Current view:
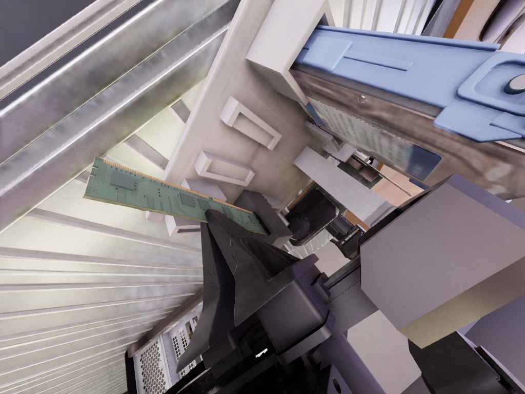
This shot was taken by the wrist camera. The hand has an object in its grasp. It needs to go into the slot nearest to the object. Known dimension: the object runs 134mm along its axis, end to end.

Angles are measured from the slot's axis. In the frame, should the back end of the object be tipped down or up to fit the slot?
down
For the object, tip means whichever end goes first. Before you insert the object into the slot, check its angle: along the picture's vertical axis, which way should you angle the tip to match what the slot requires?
Up
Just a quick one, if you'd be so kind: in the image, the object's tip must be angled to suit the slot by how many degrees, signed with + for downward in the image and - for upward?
-10°
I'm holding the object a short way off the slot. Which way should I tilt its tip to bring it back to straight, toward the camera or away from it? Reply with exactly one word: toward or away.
toward
